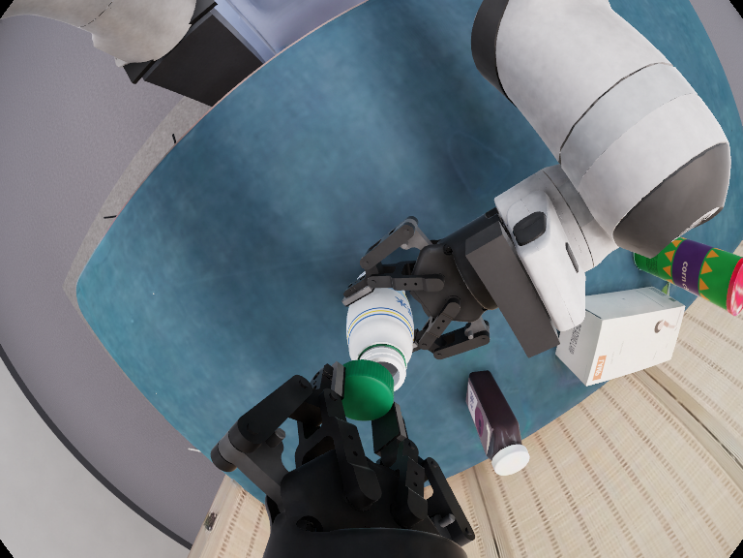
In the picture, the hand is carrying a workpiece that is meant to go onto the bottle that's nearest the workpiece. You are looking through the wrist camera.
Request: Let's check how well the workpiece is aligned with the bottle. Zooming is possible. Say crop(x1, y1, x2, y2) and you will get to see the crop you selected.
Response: crop(280, 310, 440, 470)
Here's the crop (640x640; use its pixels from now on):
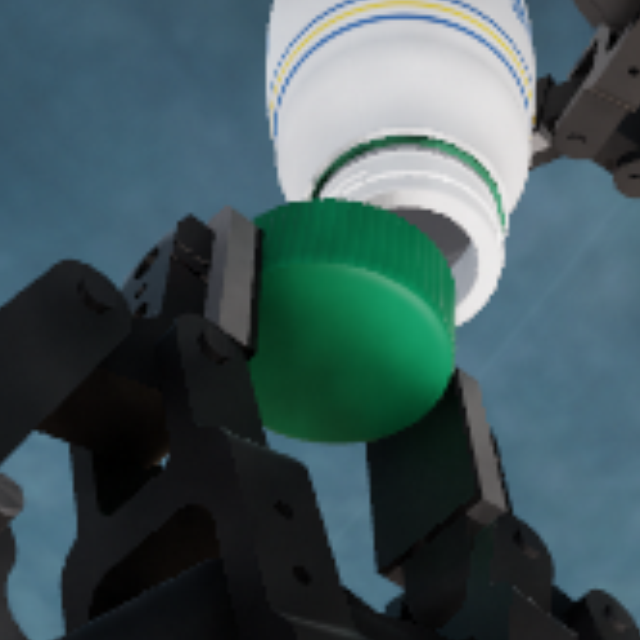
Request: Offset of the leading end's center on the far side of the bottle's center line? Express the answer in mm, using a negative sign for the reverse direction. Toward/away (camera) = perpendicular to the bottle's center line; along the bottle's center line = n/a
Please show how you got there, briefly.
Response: Leading end at (334, 296), bottle at (406, 267)
Gap along the axis ≈ 12.2 mm
Pushed straight on, it lands at (336, 256)
Its miss has a component of 10.5 px closer to the camera
Scale that way ≈ 4.51 px/mm
Offset = 10.5 / 4.51 = 2.3 mm
So: -2.3
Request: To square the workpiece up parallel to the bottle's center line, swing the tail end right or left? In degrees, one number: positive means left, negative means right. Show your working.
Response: Leading end at (334, 296)
10 mm back along its center line: (329, 333)
If it were straight, that would be at (332, 331)
The difference has a component of 2.6 px left
At about 6.06 px/mm, that's 2.6 / 6.06 = 0.4 mm
Its tail end leans asin(0.4 / 10) = 2° that way, so its leading end points right
So: -2
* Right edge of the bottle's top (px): (501, 267)
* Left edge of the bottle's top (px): (311, 266)
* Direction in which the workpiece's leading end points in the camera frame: [0.05, -0.34, 0.94]
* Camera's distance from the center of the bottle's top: 22.9 cm
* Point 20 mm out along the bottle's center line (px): (409, 335)
